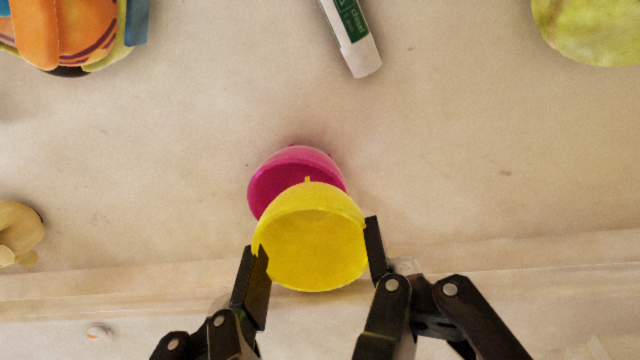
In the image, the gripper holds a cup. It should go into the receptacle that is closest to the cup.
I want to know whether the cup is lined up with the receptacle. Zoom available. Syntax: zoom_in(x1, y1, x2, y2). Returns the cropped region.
zoom_in(250, 120, 460, 330)
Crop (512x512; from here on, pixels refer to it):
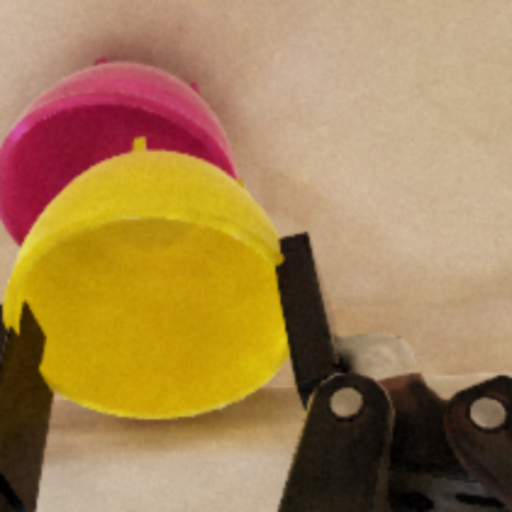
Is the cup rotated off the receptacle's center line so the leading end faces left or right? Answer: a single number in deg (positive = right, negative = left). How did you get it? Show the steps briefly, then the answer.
Leading end at [155, 215]
30 mm back along its center line: [153, 309]
If it were straight, that would be at [140, 308]
The difference has a component of 13.0 px right
At about 4.96 px/mm, that's 13.0 / 4.96 = 2.6 mm
Its back end leans asin(2.6 / 30) = 5° that way, so its leading end points left
So: -5
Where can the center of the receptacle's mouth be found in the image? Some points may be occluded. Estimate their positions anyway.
[114, 203]
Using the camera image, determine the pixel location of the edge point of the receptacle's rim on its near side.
[131, 106]
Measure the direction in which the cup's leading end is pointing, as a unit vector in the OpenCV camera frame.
[0.00, -0.56, 0.83]
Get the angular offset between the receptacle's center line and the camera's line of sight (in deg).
39°
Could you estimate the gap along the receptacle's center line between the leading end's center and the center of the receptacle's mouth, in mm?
2.4 mm
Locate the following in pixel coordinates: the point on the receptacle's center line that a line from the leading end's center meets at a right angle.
[112, 209]
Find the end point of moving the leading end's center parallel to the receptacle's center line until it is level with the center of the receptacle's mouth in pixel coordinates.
[156, 208]
